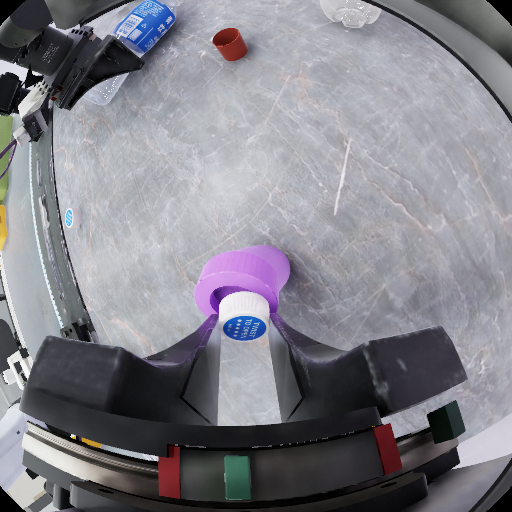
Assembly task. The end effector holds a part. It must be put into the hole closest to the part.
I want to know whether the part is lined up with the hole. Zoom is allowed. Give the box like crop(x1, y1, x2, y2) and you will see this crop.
crop(180, 270, 310, 400)
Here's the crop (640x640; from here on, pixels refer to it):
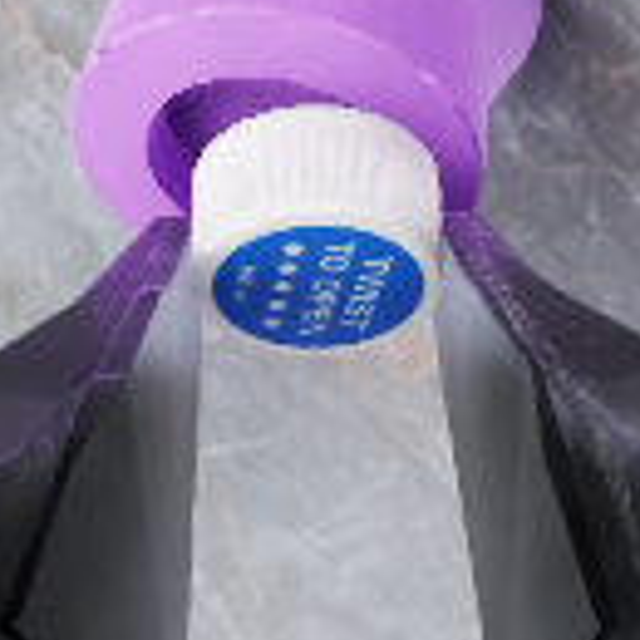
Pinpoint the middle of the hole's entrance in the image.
(271, 170)
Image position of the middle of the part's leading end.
(315, 190)
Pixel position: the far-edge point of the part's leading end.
(299, 262)
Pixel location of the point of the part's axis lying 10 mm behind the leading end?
(317, 253)
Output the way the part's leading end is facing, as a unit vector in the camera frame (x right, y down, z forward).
[-0.06, -0.60, 0.80]
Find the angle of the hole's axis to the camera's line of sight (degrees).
49.9
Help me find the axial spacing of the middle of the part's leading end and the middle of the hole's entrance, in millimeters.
2.5
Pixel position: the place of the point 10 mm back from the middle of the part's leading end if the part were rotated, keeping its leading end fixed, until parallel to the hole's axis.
(304, 253)
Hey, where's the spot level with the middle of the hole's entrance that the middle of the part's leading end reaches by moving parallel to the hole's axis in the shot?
(318, 175)
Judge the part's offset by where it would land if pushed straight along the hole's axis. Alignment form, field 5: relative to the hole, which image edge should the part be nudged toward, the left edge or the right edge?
Left edge
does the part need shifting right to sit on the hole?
no
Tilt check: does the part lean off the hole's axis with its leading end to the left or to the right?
Left
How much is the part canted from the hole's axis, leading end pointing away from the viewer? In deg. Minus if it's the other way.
+1.6
